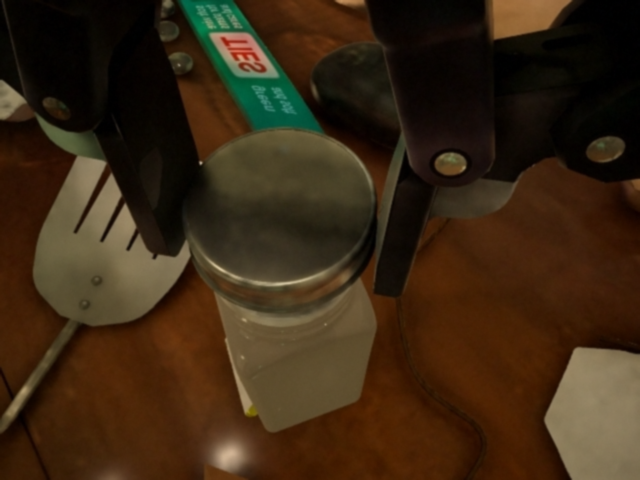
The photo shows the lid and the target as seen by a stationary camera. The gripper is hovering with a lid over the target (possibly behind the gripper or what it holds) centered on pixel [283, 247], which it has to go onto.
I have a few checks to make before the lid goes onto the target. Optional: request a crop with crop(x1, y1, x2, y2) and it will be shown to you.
crop(40, 140, 380, 480)
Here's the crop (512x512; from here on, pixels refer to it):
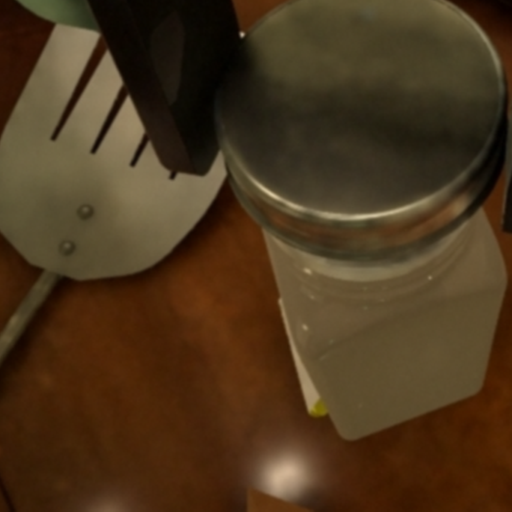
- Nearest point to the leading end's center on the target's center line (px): [362, 127]
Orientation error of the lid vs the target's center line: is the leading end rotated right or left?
Right
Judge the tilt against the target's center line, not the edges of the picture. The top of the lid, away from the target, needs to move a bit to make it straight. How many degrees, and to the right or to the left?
2° to the right
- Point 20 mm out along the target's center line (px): [358, 90]
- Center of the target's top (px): [366, 161]
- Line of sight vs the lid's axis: 32°
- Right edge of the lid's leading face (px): [506, 112]
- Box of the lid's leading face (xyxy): [225, 19, 508, 263]
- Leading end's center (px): [366, 129]
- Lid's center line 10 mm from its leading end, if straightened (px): [362, 91]
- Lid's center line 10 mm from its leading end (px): [360, 93]
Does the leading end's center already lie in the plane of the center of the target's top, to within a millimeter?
No
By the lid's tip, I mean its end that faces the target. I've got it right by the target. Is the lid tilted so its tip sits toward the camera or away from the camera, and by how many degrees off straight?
Tip away from the camera, 2°
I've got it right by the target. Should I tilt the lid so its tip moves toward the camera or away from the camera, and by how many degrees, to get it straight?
Tip toward the camera, 2°
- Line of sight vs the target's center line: 32°
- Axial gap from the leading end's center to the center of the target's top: 10.3 mm
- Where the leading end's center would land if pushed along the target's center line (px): [370, 163]
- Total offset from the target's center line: 0.7 mm
